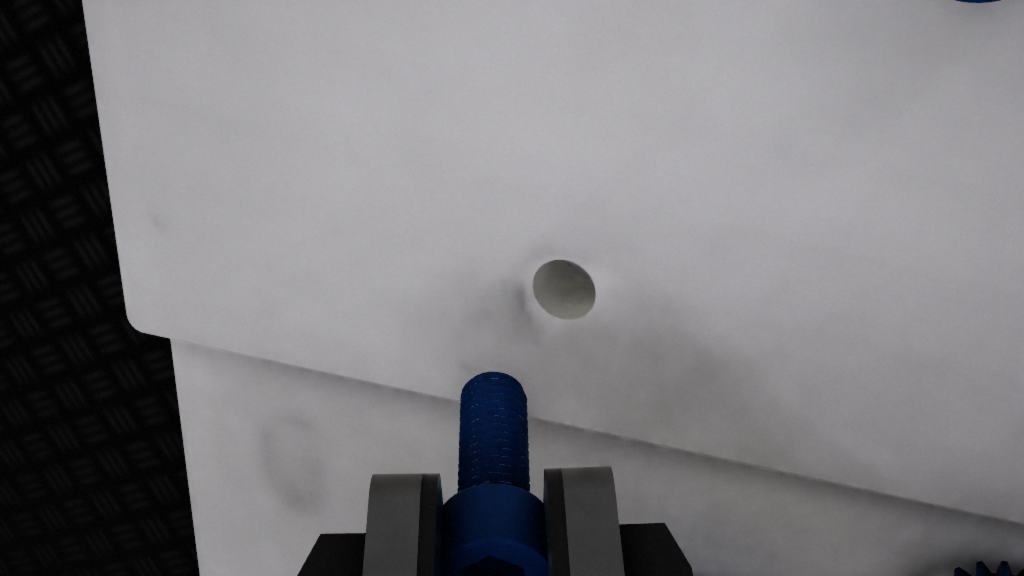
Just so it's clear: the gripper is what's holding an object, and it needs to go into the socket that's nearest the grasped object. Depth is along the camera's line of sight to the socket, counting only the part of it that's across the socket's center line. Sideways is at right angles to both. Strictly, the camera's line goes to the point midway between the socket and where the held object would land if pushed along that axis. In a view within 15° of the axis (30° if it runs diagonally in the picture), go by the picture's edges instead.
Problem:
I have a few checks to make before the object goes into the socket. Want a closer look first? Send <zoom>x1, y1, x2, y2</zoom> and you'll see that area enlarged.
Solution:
<zoom>260, 106, 730, 576</zoom>
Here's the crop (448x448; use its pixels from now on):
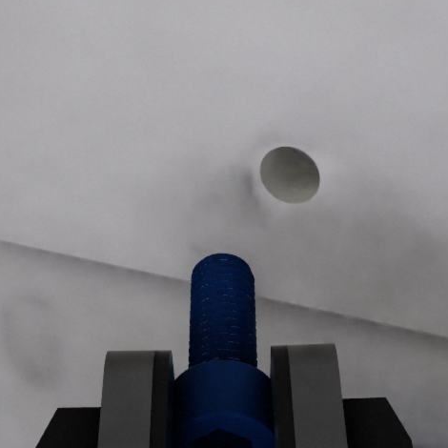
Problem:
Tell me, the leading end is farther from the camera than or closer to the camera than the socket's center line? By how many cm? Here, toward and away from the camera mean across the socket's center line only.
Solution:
Farther, 0.1 cm
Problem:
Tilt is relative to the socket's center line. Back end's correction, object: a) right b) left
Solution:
b
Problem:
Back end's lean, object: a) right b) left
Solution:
a
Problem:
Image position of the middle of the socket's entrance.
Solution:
(289, 176)
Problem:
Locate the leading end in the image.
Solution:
(222, 277)
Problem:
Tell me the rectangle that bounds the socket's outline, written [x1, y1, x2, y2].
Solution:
[260, 147, 319, 203]
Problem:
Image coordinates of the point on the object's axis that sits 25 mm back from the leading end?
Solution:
(223, 432)
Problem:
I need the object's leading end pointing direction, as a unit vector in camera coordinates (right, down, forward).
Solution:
[-0.01, -0.60, 0.80]
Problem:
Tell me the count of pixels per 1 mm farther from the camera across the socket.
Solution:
5.9
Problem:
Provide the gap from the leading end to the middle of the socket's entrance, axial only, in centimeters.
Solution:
2.7 cm
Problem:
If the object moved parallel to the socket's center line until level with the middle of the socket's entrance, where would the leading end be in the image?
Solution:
(290, 186)
